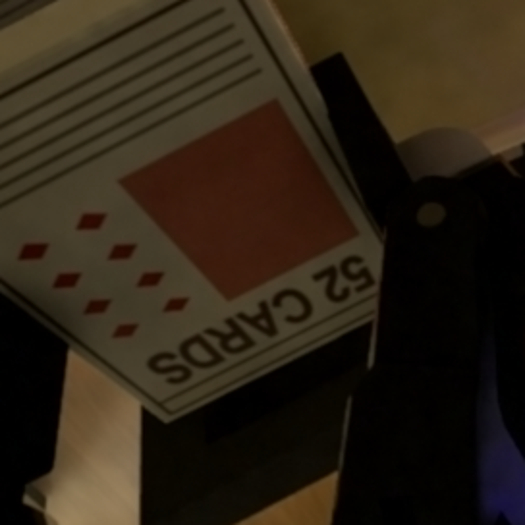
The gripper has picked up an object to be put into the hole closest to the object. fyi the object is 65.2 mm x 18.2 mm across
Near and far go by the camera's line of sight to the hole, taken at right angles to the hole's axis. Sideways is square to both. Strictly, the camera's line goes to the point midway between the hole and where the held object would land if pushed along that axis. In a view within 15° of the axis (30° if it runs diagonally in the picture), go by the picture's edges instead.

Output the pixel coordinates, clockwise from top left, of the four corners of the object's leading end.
(164, 349), (398, 229), (428, 292), (165, 425)
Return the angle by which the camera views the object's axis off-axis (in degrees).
37.7°
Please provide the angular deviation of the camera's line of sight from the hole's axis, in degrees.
35.8°
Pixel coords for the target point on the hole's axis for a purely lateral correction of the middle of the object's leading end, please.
(277, 306)
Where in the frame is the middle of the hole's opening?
(313, 348)
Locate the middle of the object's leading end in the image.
(287, 322)
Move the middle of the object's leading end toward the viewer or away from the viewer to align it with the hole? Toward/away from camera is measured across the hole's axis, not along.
Away
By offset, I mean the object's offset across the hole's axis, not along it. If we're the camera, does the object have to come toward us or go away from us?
away from us
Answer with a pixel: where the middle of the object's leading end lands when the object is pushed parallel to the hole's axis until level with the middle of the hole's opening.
(323, 365)
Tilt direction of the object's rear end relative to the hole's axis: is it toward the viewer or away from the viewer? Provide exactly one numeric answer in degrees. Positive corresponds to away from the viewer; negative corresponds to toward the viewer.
-1.2
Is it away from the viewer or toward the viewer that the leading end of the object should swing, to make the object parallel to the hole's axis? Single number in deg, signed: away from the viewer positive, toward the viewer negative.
-1.2
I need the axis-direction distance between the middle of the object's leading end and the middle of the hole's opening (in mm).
21.1 mm
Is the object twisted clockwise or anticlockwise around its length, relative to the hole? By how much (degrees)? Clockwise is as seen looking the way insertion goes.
Clockwise, 1.0°
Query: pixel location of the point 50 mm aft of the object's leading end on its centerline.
(176, 191)
